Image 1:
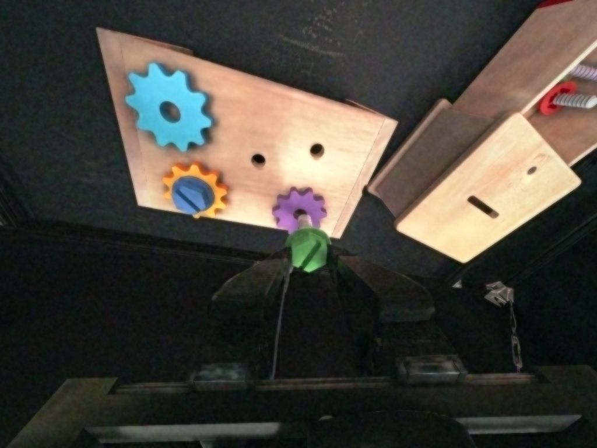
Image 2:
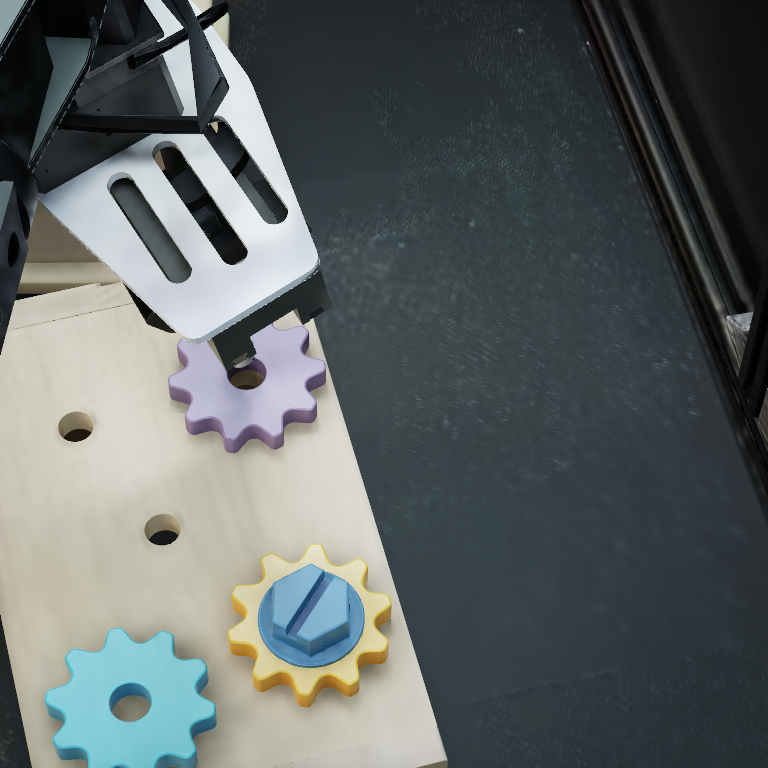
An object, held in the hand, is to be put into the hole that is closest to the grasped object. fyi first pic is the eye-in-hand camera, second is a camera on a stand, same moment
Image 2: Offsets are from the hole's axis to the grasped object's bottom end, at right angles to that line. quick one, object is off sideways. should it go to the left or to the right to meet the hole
to the right

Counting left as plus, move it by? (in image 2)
-1.8 mm

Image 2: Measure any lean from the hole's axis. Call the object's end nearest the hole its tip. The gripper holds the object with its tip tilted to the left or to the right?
The tip is tilted to the right.

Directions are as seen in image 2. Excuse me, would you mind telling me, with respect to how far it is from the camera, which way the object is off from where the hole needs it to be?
Too far from the camera
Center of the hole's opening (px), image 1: [300, 214]
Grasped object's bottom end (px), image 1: [304, 218]
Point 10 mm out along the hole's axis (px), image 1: [300, 220]
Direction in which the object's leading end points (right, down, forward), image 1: [-0.04, -0.47, 0.88]
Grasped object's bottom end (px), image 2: [239, 352]
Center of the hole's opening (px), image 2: [246, 372]
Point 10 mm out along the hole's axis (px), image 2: [245, 357]
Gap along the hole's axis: 7.2 mm
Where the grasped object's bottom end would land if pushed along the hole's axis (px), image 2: [240, 364]
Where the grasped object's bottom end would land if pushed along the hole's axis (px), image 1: [304, 214]
